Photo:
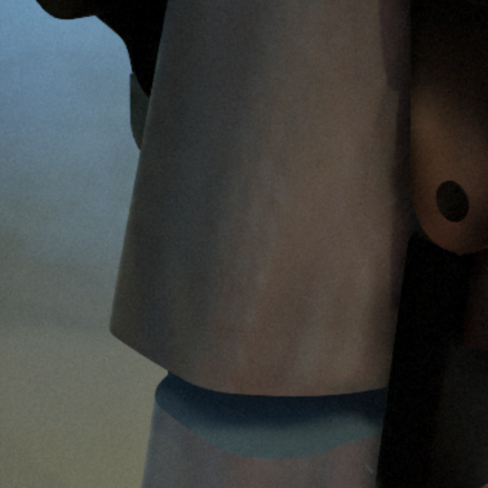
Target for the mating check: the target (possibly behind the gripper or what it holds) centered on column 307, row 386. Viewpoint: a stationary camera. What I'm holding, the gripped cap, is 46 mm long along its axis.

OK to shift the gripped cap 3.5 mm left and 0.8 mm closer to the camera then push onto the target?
Not yet. That move goes the wrong way. Swing the gripped cap's tail end 6° closer to the camera, pivoting on its leading end. Move the gripped cap 3.5 mm right and 0.8 mm closer to the camera. Then push it straight on.
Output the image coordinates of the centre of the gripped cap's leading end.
(288, 336)
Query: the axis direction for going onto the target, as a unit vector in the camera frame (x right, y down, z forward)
[-0.23, 0.82, 0.52]
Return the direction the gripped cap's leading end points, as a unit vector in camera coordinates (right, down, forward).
[-0.26, 0.87, 0.42]
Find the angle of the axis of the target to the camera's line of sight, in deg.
62°
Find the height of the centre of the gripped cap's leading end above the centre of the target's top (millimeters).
5.6 mm
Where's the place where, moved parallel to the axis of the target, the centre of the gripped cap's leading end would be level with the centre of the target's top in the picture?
(280, 377)
